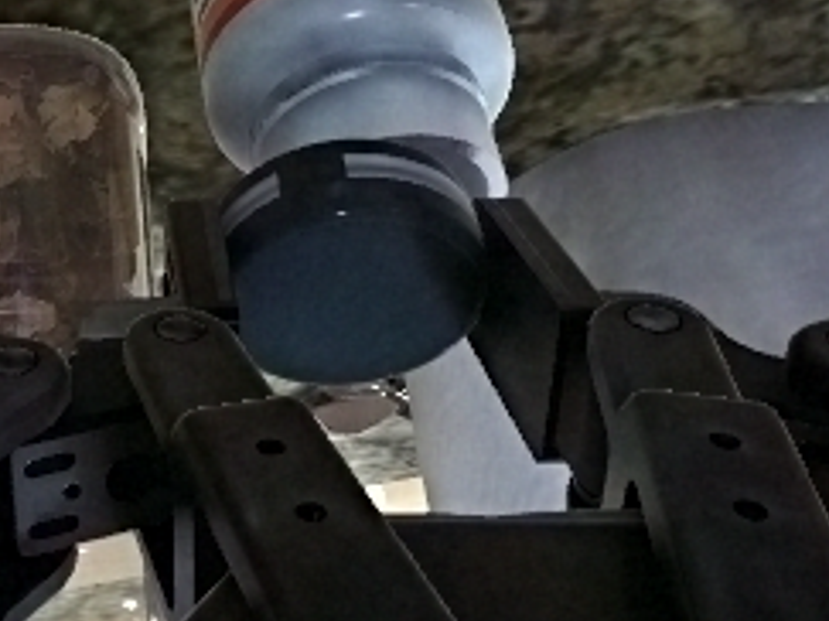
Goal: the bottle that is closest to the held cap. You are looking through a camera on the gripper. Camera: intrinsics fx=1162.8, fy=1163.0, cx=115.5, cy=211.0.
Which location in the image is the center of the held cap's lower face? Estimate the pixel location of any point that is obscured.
(338, 235)
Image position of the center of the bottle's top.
(385, 210)
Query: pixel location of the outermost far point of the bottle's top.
(397, 272)
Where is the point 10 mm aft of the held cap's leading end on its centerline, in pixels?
(348, 286)
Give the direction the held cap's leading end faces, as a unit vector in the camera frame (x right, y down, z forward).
[0.00, -0.70, 0.71]
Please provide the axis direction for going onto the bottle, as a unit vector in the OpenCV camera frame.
[-0.05, -0.80, 0.59]
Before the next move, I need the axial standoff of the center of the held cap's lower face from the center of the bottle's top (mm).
5.8 mm
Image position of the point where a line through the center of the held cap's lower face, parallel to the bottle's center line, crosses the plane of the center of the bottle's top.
(331, 204)
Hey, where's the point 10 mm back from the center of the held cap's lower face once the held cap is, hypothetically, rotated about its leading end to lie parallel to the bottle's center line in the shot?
(349, 292)
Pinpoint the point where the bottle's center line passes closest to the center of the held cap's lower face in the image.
(393, 242)
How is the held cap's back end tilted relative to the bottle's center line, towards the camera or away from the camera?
Towards
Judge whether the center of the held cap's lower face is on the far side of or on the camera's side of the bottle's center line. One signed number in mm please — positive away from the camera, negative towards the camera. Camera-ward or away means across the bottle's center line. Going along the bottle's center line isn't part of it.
-4.8
